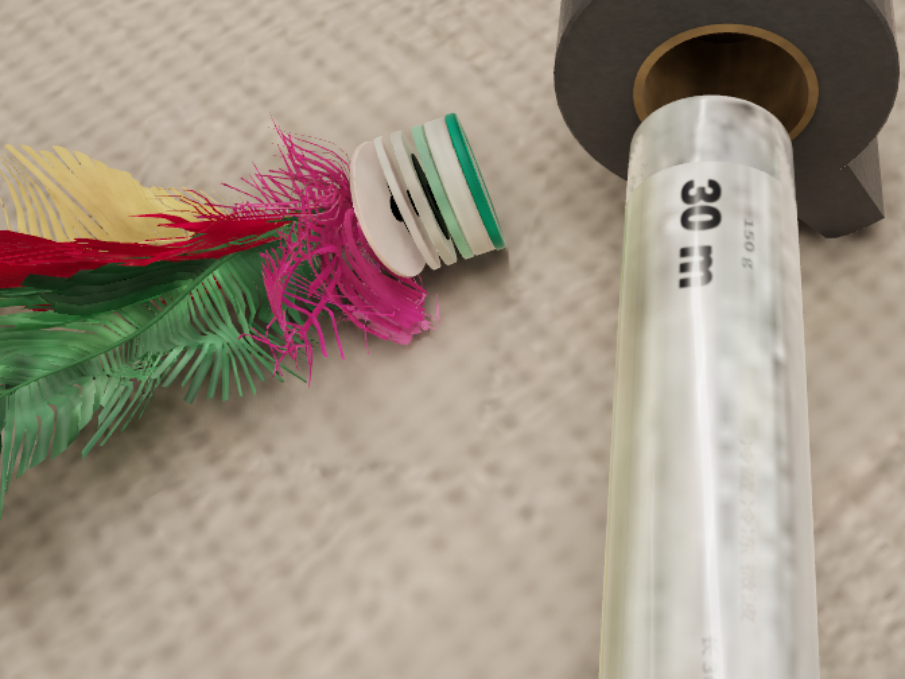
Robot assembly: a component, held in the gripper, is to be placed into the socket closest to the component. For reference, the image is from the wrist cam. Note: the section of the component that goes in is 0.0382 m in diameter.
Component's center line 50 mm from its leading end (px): (710, 345)
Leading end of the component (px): (711, 150)
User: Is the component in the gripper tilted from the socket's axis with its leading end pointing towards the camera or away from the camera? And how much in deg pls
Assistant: Towards, 0.8°
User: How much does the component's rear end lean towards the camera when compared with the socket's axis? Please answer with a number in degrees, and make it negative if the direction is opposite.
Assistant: -0.8
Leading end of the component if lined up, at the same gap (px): (725, 150)
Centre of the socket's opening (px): (725, 99)
